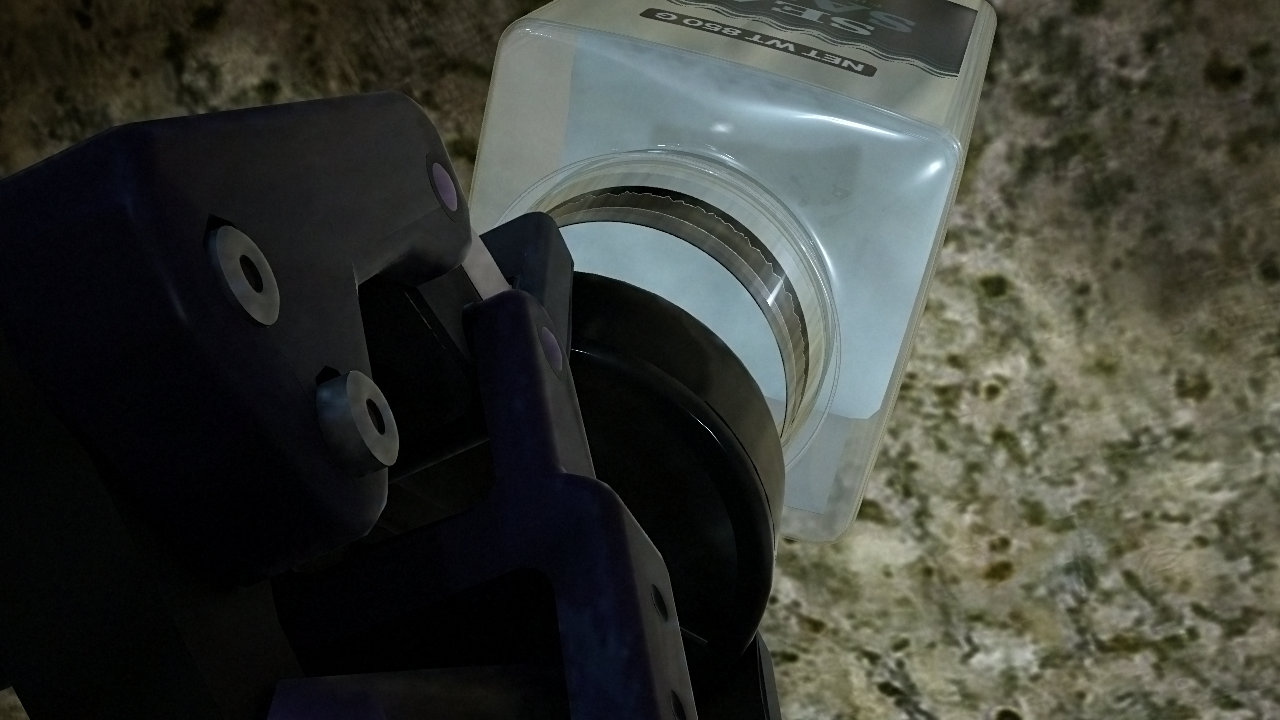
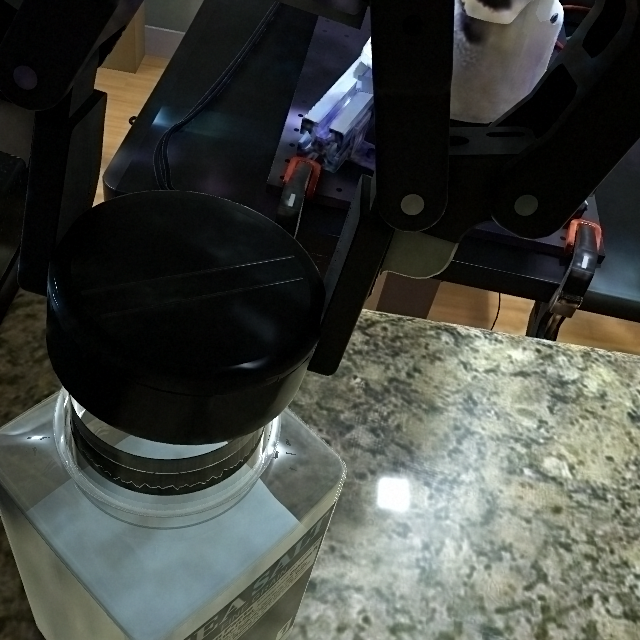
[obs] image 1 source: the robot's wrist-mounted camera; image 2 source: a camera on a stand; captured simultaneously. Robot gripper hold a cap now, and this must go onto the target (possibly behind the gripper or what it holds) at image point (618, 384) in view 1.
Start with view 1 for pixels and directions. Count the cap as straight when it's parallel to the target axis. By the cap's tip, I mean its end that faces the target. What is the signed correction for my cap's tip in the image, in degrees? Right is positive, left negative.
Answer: 5°
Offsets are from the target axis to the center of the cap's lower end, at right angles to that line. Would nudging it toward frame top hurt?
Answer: No
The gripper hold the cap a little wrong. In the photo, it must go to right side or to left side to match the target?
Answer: Right side
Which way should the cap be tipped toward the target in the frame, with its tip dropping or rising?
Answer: dropping
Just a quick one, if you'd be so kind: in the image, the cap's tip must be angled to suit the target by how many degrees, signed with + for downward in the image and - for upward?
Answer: +5°
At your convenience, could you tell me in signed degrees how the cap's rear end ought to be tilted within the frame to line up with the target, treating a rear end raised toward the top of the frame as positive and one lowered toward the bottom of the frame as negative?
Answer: +5°
